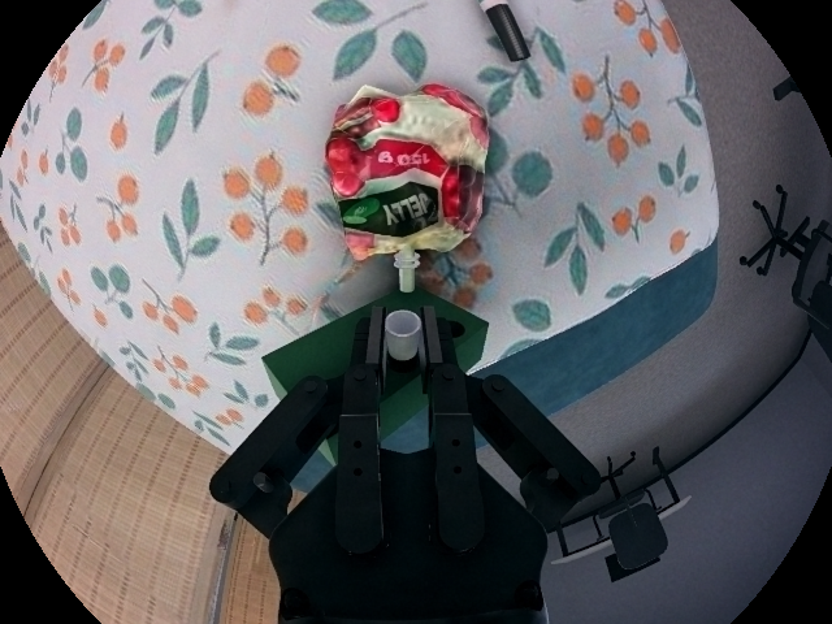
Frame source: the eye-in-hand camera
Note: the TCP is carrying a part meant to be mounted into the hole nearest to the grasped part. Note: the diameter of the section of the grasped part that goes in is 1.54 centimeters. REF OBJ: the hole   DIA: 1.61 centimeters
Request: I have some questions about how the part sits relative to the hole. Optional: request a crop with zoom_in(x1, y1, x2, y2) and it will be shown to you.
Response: zoom_in(340, 260, 470, 390)
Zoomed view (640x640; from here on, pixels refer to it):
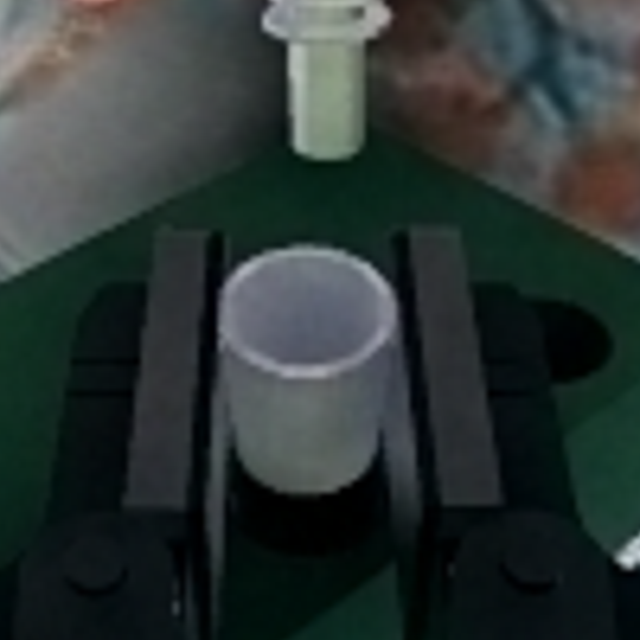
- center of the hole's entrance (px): (307, 498)
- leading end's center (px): (306, 444)
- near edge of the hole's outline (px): (307, 553)
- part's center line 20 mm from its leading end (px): (306, 308)
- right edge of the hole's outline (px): (383, 499)
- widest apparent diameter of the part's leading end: 143 px
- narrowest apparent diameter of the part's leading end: 112 px
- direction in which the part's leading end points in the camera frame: [-0.03, 0.71, 0.70]
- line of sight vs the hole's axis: 46°
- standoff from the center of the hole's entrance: 9.5 mm
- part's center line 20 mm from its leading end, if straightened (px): (307, 284)
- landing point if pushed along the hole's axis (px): (306, 512)
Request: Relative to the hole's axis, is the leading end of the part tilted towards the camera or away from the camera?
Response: away
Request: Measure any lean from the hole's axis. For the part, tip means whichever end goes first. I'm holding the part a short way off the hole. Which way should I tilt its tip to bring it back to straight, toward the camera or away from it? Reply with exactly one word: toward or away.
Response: toward
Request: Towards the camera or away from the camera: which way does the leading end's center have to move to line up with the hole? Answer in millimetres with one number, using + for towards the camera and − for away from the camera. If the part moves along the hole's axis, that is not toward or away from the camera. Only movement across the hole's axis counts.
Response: -2.0
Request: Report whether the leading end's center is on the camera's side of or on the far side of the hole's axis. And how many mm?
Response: camera's side, 2.0 mm
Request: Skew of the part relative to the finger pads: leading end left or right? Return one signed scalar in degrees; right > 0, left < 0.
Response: 1
